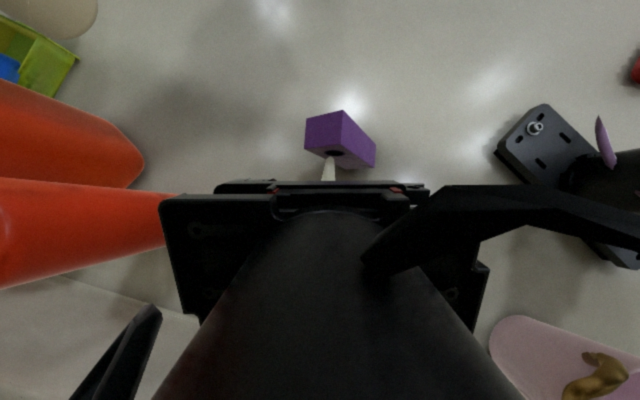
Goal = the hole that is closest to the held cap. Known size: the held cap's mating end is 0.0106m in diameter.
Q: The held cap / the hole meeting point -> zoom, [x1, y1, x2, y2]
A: [290, 110, 390, 210]
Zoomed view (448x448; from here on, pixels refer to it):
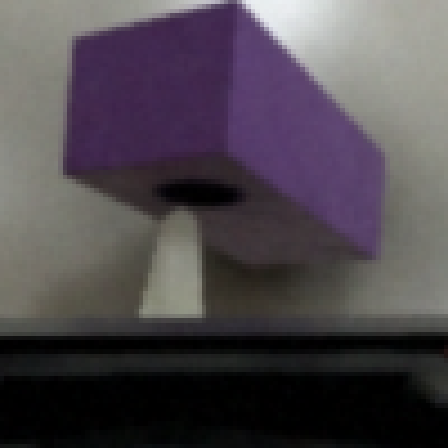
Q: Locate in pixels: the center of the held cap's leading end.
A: (181, 211)
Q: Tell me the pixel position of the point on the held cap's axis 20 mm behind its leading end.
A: (172, 312)
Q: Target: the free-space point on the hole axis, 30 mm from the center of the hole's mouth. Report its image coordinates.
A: (187, 351)
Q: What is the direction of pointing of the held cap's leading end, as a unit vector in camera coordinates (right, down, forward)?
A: [0.10, -0.98, 0.19]
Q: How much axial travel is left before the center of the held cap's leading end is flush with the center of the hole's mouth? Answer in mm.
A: 4 mm
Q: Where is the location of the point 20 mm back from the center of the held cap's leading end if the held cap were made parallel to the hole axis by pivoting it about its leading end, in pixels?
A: (173, 316)
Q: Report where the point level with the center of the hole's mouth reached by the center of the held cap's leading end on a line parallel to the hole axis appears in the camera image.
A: (183, 192)
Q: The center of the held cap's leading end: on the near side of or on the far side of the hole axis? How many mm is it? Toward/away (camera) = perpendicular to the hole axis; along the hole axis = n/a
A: Hard to tell from this view: probably between 10 mm to the near side and 3 mm to the far side. I'd look again from closer, or from another side.
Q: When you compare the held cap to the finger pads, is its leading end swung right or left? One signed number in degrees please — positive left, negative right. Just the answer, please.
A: -6
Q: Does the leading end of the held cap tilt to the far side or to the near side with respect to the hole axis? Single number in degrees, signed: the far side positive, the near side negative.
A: 9
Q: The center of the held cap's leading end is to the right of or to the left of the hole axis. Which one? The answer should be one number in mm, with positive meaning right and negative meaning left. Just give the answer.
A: -3
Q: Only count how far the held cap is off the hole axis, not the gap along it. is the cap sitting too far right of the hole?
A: no
